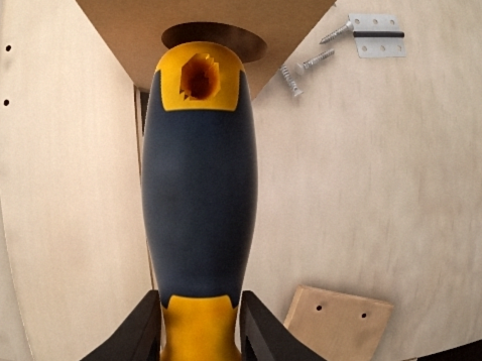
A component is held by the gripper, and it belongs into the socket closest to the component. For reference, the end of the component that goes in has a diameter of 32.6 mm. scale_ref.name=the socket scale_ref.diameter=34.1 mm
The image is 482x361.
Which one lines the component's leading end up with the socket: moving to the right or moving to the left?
right
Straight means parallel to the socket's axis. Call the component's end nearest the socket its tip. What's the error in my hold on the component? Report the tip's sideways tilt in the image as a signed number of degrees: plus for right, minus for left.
-7°
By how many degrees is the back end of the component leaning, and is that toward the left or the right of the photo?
7°, toward the right.
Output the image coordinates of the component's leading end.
(200, 47)
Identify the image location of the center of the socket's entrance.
(214, 45)
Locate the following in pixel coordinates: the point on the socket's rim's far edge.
(211, 62)
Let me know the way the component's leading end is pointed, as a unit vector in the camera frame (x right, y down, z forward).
[0.00, -1.00, -0.03]
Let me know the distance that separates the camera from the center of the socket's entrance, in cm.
10.6 cm
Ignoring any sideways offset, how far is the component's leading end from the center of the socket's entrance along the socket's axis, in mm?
1.0 mm
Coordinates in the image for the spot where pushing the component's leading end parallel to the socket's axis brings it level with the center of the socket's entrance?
(200, 44)
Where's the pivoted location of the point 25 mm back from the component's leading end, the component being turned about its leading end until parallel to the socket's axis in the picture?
(190, 125)
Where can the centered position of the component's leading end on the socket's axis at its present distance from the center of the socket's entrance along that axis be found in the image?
(214, 48)
